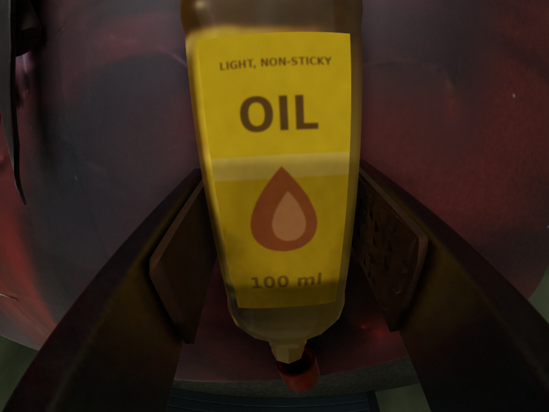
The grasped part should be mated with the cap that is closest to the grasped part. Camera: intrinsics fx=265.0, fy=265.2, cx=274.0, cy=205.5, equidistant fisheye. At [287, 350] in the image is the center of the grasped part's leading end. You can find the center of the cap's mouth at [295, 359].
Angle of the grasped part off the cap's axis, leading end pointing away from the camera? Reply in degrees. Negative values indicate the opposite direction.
6.2
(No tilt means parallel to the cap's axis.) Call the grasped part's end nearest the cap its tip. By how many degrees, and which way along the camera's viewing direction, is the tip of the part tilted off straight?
6.2° away from the camera
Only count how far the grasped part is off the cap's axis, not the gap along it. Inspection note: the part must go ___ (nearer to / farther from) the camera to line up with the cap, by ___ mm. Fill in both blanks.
Nearer to, 2.1 mm
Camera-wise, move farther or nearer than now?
Nearer
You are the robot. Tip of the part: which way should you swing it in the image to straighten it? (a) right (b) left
a
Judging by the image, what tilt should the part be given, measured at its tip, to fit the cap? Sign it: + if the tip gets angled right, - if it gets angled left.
9.6°
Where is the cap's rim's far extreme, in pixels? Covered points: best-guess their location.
[290, 347]
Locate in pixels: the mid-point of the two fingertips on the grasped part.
[281, 201]
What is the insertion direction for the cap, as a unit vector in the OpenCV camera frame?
[0.24, 0.89, 0.40]
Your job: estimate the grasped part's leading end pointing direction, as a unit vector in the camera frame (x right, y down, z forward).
[0.05, 0.88, 0.46]
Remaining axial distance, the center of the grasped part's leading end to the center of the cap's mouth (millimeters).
7.6 mm
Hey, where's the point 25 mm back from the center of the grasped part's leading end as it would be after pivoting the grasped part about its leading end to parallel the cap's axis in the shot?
[275, 318]
